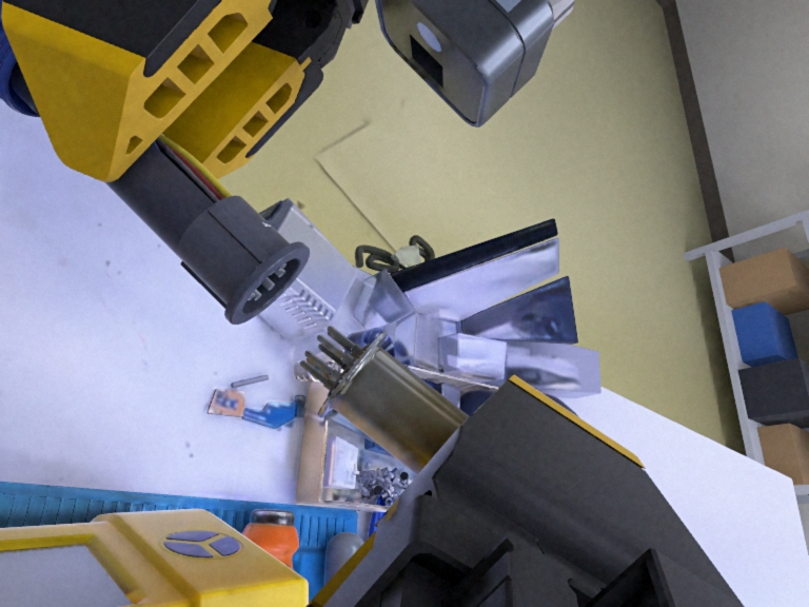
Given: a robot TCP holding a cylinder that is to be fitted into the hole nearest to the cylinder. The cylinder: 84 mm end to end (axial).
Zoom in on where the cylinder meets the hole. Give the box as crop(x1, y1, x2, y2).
crop(180, 210, 500, 530)
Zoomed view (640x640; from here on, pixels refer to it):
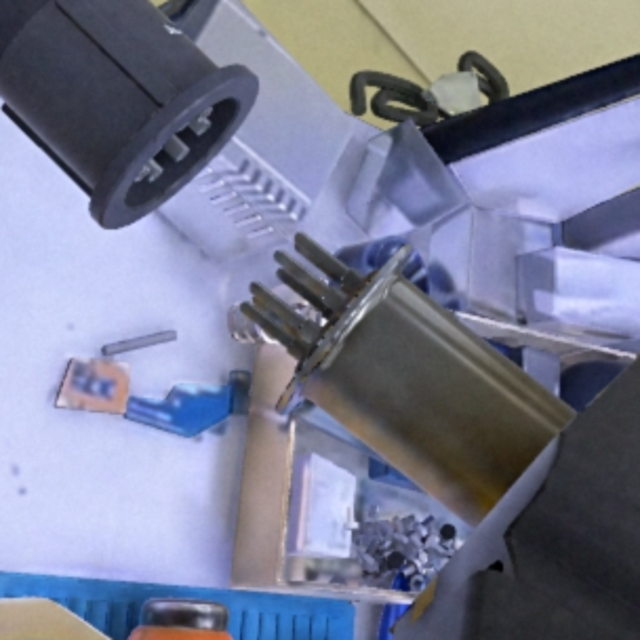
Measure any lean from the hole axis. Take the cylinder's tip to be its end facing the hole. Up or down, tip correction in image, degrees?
Up 6°
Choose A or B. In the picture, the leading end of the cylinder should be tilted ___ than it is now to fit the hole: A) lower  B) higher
B
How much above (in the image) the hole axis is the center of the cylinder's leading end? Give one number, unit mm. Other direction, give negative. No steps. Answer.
-3
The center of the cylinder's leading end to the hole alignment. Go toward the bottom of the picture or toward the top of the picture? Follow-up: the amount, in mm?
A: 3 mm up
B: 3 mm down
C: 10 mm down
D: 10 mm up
A
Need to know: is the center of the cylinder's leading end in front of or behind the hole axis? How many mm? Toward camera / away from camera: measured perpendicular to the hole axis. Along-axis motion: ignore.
2 mm in front
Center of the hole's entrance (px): [183, 154]
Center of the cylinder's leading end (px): [270, 269]
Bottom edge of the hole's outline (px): [127, 207]
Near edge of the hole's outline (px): [169, 139]
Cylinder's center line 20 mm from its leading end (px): [384, 359]
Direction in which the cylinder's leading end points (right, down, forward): [-0.79, -0.61, 0.07]
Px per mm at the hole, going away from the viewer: 1.8
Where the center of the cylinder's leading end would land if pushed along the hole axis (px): [166, 166]
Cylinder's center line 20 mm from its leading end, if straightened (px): [374, 372]
